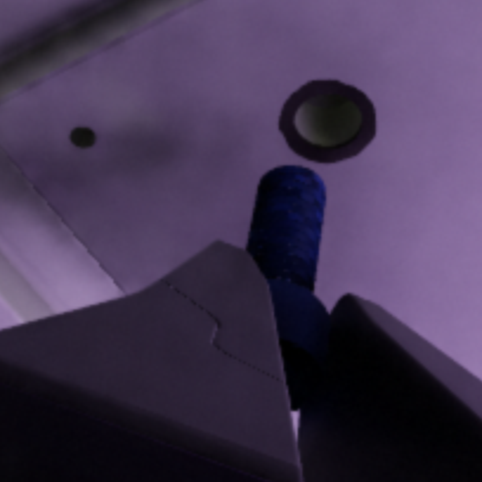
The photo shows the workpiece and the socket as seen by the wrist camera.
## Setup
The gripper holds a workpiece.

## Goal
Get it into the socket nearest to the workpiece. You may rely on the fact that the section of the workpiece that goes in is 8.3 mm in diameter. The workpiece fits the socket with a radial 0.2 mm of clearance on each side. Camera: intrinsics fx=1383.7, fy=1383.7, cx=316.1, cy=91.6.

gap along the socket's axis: 15.3 mm
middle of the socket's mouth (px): [328, 122]
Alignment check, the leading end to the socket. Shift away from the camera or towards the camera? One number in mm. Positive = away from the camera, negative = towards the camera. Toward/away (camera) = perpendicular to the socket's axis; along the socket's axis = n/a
0.7
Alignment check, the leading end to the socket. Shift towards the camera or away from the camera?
away
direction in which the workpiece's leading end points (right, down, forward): [0.10, -0.63, 0.77]
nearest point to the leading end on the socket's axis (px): [331, 194]
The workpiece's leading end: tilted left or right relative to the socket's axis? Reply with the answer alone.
right
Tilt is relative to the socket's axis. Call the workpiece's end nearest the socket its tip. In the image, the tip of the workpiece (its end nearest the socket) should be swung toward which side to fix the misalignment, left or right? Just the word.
left
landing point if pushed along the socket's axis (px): [292, 118]
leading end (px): [292, 190]
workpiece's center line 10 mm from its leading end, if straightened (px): [292, 243]
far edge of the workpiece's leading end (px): [293, 215]
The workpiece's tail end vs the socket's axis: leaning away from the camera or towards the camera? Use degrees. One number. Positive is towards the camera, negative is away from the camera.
-6.0
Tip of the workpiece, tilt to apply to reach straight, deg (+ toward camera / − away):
-6.0°
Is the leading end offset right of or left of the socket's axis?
left
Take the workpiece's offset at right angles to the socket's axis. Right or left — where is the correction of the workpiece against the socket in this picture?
Right
